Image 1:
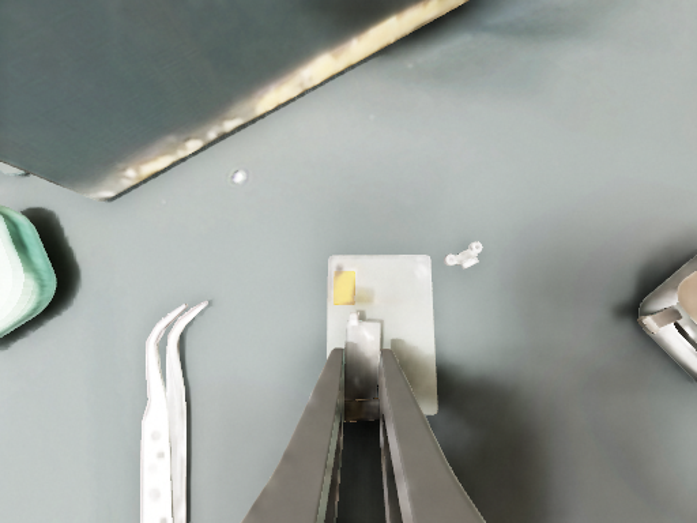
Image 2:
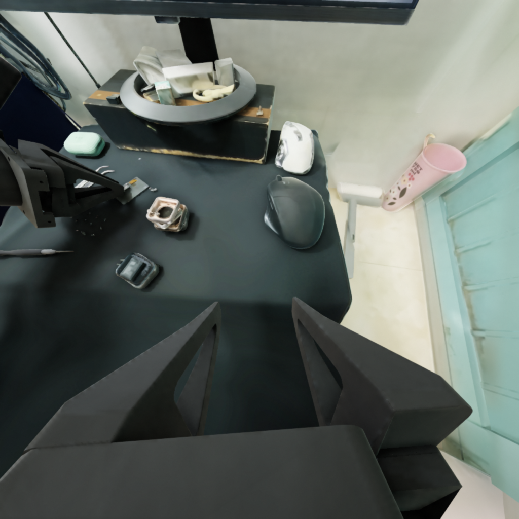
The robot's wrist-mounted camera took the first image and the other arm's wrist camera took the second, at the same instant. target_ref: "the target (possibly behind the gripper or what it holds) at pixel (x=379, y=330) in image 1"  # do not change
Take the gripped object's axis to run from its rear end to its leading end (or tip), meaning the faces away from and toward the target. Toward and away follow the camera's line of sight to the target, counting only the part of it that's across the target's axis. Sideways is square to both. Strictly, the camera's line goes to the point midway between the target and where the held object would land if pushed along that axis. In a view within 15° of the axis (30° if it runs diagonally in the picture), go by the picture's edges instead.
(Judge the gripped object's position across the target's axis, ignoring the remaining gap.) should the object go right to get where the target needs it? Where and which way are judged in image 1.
yes

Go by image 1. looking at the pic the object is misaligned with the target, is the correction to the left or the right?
to the right

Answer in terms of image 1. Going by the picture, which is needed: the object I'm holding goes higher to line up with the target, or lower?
higher

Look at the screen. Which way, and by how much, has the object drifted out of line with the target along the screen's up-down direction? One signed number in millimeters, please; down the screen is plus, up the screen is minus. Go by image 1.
+11 mm

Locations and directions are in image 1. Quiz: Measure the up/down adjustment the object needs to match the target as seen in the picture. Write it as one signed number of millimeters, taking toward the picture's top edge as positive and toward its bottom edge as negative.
+11 mm
